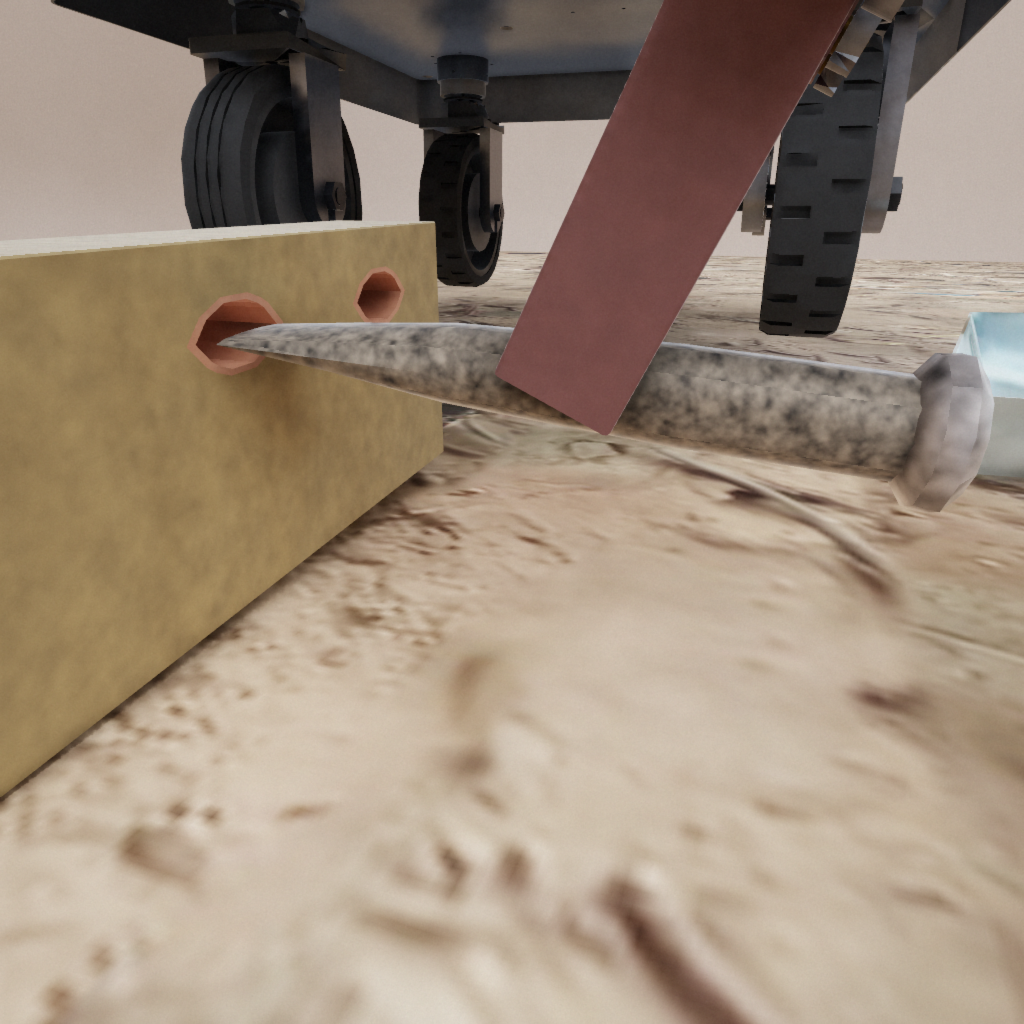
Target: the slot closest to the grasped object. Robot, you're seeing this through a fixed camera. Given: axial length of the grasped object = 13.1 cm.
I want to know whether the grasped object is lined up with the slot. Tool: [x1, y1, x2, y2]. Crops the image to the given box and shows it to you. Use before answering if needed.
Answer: [140, 150, 600, 610]
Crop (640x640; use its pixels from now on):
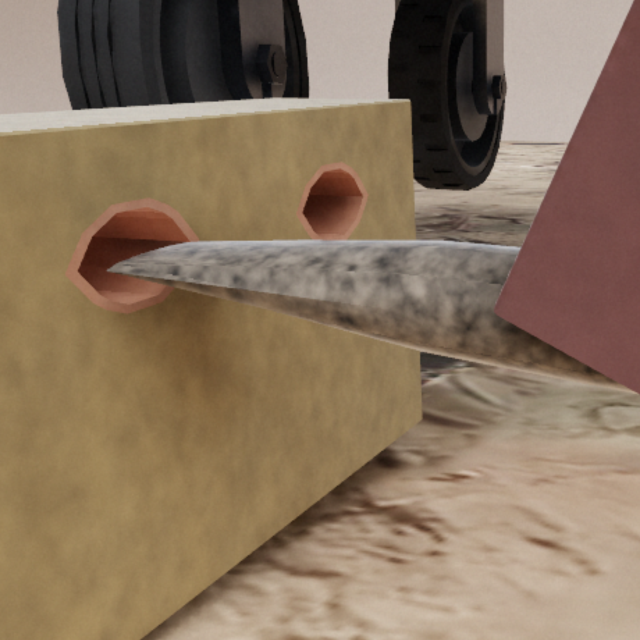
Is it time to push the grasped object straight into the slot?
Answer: No. Swing the grasped object's tail end 4 degrees toward the top of the picture and 4 degrees to the near side, pivoting on its leading end. Then guide it straight in.
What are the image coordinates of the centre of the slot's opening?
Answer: (138, 255)
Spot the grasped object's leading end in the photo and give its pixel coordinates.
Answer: (155, 255)
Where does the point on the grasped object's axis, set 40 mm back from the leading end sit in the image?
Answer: (423, 294)
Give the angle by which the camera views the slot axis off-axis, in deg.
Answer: 54 degrees
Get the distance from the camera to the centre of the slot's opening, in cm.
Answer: 16.5 cm
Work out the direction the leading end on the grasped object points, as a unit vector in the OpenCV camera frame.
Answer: [-0.96, -0.18, 0.20]
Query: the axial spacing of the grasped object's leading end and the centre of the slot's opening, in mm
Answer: 3.1 mm
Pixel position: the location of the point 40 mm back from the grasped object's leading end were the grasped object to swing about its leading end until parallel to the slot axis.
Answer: (417, 271)
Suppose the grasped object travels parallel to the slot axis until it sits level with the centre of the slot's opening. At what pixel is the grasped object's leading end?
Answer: (137, 254)
